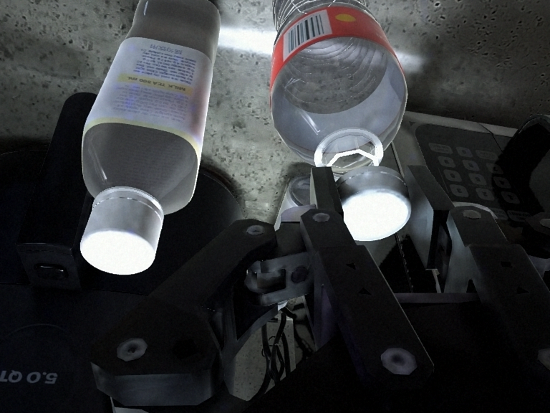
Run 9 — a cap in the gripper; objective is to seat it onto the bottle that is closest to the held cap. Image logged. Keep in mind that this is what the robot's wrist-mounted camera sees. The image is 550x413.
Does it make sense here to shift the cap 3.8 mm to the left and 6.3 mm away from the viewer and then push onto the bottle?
Yes. It's already straight, so go ahead.
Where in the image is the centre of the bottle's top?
(352, 171)
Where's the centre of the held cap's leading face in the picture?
(367, 194)
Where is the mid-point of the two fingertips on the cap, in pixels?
(365, 189)
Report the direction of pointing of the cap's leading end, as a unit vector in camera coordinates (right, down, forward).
[-0.01, -0.72, 0.70]
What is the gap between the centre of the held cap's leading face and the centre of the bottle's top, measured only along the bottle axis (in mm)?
20.4 mm
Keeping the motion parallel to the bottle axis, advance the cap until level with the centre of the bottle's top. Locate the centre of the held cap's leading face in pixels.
(358, 158)
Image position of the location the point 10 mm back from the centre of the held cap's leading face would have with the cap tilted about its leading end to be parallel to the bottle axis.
(372, 214)
